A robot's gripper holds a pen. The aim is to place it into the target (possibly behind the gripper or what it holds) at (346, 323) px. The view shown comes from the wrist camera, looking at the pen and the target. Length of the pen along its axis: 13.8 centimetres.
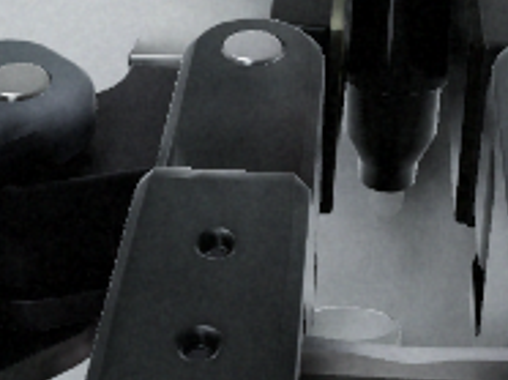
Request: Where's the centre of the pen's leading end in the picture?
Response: [384, 220]
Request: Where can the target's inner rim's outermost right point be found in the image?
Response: [394, 325]
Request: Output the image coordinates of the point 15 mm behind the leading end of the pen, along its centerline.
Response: [390, 112]
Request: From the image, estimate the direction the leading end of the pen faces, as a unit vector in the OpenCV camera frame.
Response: [-0.04, 0.92, 0.40]
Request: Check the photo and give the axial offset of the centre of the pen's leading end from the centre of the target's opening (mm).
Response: 13.2
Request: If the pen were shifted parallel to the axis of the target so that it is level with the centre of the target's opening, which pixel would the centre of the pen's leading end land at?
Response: [380, 325]
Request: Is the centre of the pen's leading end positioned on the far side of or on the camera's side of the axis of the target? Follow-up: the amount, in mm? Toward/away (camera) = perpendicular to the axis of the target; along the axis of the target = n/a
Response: 0.1 mm to the camera's side
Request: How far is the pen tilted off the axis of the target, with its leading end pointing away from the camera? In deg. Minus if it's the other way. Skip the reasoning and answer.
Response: 18
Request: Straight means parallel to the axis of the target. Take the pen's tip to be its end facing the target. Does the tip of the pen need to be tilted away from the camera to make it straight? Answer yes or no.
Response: no
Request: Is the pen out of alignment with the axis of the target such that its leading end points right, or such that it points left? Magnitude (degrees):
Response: 1 degree left
